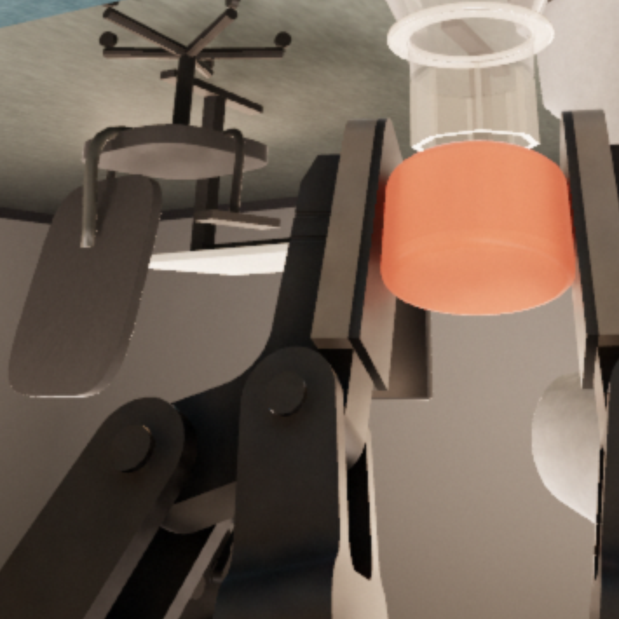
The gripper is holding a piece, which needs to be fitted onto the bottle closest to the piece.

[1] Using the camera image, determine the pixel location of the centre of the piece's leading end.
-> (476, 184)

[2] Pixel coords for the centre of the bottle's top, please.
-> (475, 145)

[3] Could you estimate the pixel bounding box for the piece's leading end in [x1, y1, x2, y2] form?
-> [387, 136, 566, 224]

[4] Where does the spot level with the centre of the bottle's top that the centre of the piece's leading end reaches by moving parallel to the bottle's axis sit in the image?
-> (473, 125)

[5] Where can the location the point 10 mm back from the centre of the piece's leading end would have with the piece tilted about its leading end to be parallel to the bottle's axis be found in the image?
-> (479, 247)

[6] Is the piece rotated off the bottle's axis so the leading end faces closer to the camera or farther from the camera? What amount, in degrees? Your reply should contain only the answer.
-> 19 degrees farther

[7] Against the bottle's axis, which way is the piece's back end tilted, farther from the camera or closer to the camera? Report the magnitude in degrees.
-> 19 degrees closer

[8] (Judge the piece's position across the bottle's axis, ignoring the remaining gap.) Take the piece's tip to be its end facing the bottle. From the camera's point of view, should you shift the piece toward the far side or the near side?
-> The far side

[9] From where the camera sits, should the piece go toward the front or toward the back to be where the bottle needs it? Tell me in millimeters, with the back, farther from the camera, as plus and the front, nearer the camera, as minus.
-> +15.0 mm

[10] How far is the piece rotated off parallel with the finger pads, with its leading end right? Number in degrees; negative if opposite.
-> -1
